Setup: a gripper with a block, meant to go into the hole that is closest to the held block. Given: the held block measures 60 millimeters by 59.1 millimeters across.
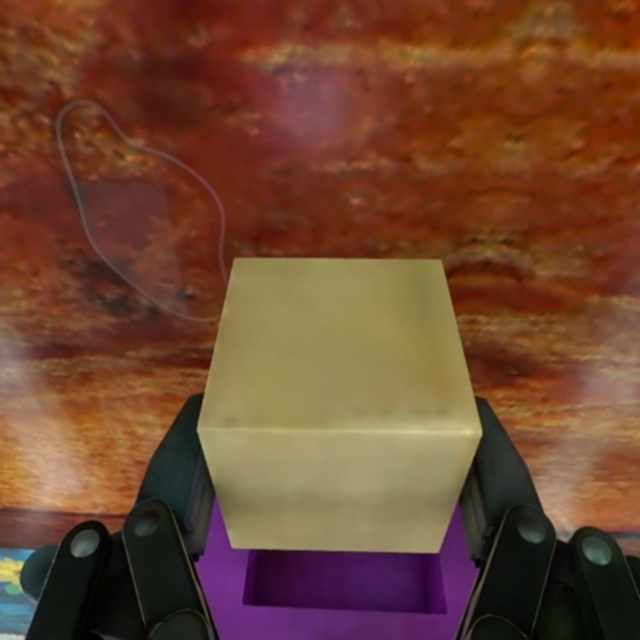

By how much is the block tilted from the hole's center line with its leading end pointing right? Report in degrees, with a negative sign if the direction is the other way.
1
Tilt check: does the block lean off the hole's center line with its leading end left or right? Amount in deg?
Right, 1°
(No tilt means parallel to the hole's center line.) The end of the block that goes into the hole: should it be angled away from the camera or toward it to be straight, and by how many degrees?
Toward the camera, 3°
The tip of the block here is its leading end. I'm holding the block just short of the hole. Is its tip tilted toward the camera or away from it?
Away from the camera.
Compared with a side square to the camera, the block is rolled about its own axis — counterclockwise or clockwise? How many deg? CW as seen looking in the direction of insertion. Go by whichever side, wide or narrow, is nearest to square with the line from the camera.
Counterclockwise, 1°
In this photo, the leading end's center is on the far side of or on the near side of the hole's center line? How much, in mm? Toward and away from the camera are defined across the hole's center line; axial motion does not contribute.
Far side, 4.9 mm
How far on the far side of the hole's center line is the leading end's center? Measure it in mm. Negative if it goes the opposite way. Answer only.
4.9
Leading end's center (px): [334, 460]
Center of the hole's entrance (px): [344, 514]
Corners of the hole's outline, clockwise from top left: [264, 437], [424, 444], [447, 614], [240, 605]
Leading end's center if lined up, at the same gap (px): [347, 474]
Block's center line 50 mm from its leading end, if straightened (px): [340, 351]
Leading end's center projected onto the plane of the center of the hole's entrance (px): [332, 500]
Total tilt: 3°
